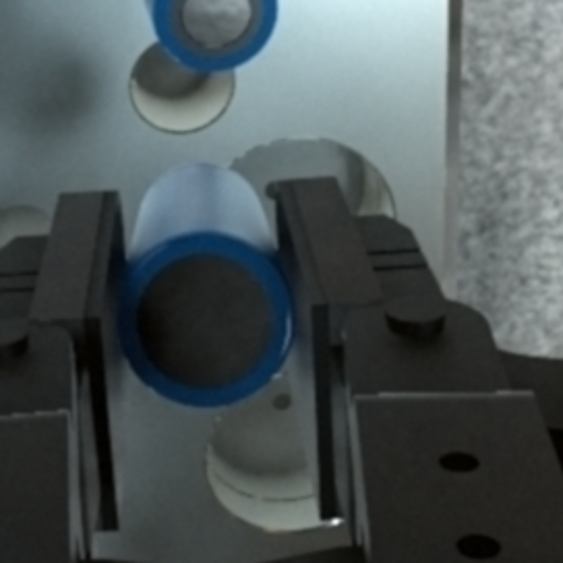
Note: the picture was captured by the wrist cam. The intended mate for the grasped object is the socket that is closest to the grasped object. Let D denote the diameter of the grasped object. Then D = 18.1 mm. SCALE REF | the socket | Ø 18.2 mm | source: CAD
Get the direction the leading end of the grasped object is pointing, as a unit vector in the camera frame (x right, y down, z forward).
[0.05, -0.08, 1.00]
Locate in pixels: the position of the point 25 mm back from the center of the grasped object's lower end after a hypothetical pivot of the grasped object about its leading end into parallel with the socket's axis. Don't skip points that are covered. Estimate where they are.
(231, 312)
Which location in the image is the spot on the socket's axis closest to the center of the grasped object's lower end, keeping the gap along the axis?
(236, 221)
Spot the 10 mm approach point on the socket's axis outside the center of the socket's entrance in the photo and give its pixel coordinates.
(190, 105)
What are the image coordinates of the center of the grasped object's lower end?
(200, 223)
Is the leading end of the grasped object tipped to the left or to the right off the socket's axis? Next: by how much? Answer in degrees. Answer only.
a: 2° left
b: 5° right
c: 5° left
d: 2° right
d
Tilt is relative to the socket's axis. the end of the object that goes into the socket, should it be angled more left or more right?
left
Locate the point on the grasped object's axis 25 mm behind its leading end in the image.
(202, 254)
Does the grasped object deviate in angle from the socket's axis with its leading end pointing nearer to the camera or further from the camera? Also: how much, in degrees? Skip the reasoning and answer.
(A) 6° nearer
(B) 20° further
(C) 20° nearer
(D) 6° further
B
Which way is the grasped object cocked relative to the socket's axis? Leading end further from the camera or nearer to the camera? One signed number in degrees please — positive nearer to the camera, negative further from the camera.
-20
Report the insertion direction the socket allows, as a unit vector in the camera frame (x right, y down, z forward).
[-0.11, -0.38, 0.92]
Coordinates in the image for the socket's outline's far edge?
(198, 128)
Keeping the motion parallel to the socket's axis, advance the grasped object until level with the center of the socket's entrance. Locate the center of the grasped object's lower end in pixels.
(153, 86)
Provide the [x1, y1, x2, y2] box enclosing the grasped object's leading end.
[138, 161, 263, 285]
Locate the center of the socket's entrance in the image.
(182, 84)
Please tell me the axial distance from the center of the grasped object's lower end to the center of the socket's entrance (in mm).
55
